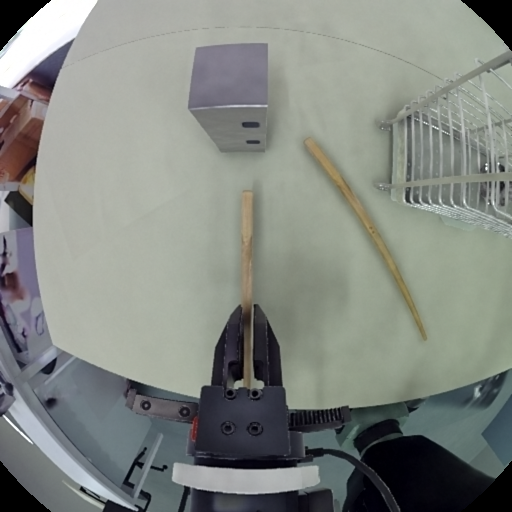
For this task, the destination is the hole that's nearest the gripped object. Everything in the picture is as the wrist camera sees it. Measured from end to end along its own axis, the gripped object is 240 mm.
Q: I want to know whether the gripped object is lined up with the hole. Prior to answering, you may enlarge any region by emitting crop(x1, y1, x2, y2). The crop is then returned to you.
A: crop(180, 100, 310, 230)
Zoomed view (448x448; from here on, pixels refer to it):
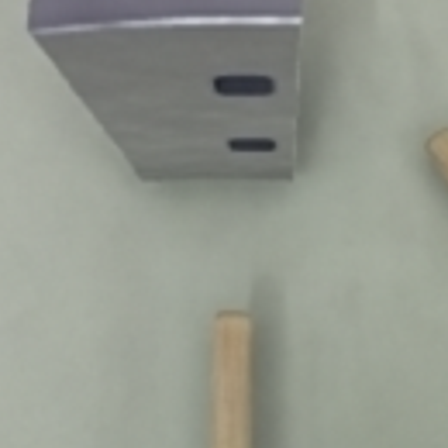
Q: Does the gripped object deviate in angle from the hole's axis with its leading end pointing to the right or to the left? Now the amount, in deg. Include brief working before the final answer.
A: Leading end at (232, 312)
10 mm back along its center line: (232, 363)
If it were straight, that would be at (231, 363)
The difference has a component of 0.3 px to the right
At about 5.19 px/mm, that's 0.3 / 5.19 = 0.1 mm
Its tail end leans asin(0.1 / 10) = 1° that way, so its leading end points to the left
Answer: 1 degree left
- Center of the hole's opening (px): (252, 145)
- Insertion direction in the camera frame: [0.02, -0.98, -0.21]
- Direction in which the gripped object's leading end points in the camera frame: [0.01, -0.98, -0.19]
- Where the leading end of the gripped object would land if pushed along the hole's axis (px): (236, 147)
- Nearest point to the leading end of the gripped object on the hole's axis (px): (248, 312)
